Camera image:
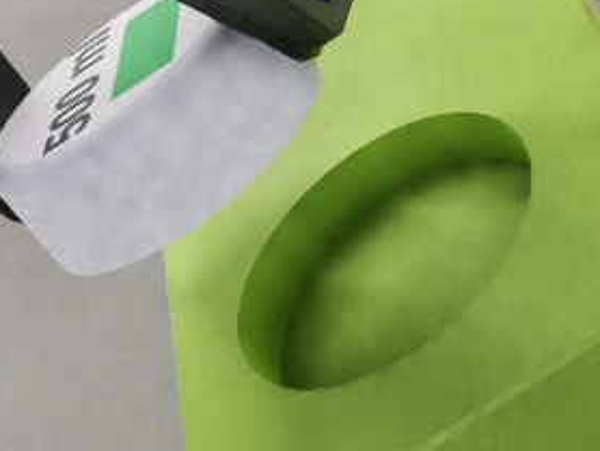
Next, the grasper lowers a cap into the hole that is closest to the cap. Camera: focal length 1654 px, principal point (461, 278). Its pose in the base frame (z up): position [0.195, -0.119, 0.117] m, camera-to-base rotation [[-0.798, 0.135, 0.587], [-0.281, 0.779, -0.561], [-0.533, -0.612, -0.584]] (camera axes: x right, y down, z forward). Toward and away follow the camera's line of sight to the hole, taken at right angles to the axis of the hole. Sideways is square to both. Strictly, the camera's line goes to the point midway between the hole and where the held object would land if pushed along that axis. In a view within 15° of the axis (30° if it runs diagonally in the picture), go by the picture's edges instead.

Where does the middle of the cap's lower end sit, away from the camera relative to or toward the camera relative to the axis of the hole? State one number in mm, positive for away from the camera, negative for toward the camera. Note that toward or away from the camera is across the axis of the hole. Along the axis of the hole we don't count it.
11.6

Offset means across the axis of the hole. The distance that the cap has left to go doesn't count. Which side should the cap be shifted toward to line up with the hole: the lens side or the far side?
the lens side

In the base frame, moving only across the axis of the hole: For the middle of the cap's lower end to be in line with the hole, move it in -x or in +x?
-x

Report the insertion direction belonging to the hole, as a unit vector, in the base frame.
[0.00, 0.00, -1.00]

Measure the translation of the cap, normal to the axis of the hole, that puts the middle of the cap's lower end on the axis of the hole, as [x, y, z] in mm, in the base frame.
[-14.2, 1.2, 0.0]

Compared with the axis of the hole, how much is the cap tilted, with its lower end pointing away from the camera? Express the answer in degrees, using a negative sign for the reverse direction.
-7.5

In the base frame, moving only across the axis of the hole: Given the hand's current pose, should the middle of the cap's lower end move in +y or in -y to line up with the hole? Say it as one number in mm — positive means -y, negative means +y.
-1.2
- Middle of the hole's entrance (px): (379, 244)
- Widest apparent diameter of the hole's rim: 354 px
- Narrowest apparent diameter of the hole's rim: 193 px
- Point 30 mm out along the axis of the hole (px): (191, 36)
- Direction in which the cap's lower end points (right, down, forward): [0.54, 0.70, 0.47]
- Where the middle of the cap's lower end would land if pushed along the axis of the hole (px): (280, 255)
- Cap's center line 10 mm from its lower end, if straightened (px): (123, 92)
